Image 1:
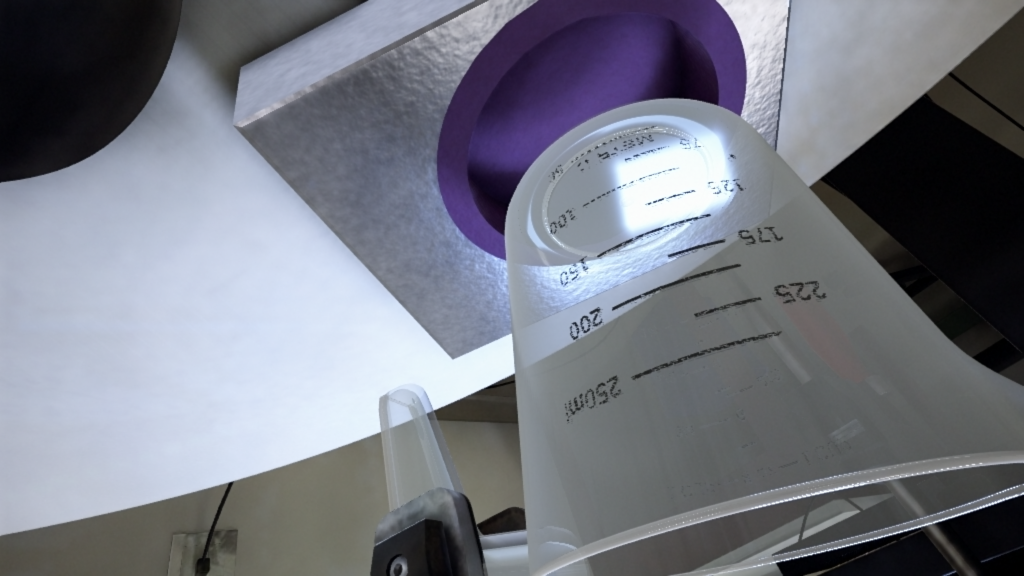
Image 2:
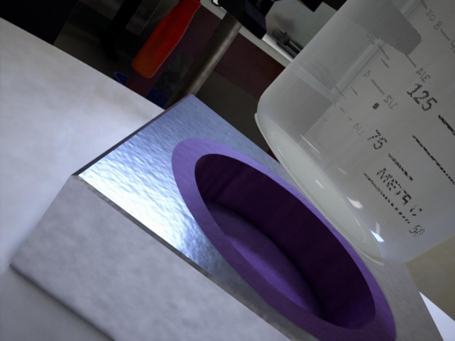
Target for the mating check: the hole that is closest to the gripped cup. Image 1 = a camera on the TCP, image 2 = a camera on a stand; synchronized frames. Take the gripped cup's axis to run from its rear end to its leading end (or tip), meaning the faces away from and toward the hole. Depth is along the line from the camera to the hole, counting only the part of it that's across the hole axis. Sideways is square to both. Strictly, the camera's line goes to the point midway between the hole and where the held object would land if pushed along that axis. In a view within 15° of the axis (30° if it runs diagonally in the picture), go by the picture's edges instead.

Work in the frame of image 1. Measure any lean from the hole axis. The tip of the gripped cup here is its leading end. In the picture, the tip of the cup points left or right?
right
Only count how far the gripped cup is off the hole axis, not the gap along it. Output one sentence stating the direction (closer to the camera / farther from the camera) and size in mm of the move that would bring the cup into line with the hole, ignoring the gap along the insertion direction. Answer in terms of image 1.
Move it 5.6 mm closer to the camera.
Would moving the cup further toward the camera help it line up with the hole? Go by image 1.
Yes
